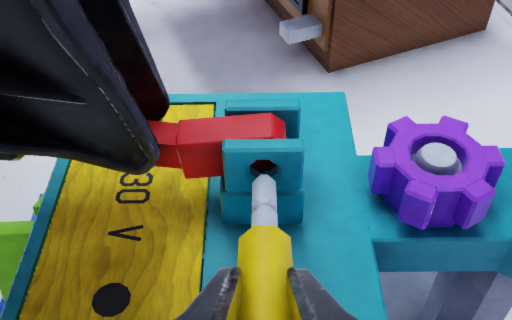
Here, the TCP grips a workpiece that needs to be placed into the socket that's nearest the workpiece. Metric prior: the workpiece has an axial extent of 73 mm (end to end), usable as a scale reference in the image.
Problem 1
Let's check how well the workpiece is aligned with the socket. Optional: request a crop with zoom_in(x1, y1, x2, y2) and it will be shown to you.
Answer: zoom_in(190, 130, 320, 260)
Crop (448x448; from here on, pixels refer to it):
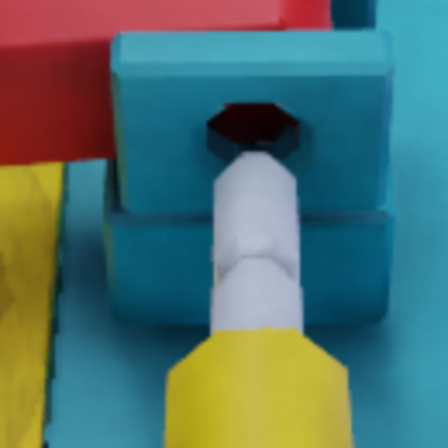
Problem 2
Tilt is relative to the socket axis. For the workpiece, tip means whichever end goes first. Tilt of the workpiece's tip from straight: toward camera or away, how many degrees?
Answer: Away, 14.1°
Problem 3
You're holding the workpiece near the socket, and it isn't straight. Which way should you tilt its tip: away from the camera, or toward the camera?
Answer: toward
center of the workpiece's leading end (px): (255, 171)
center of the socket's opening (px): (253, 144)
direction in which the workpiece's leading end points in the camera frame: [0.01, -0.52, 0.85]
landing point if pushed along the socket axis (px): (255, 145)
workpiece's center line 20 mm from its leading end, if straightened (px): (254, 331)
